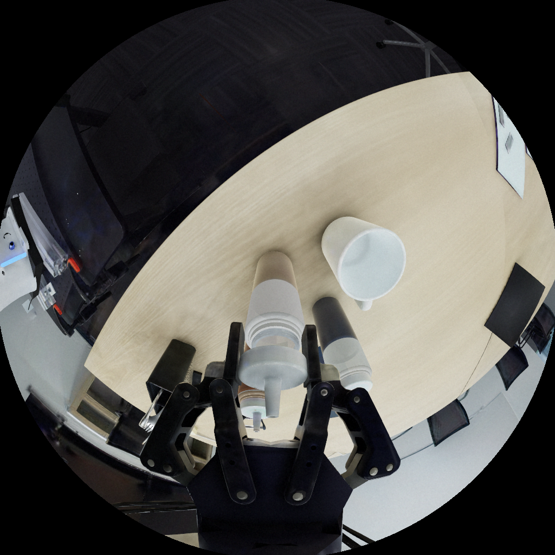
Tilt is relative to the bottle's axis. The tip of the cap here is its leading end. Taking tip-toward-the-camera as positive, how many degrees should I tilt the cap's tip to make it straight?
-8.7 degrees
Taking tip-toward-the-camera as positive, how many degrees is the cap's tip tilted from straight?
8.7 degrees
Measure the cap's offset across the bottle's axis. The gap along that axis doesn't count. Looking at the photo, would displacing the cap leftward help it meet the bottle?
No
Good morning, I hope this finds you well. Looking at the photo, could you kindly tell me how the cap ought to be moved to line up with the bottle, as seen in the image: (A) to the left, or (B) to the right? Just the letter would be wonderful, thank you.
B
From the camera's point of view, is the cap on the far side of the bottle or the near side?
The near side
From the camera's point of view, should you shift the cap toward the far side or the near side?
The far side
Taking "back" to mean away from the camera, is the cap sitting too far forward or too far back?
too far forward
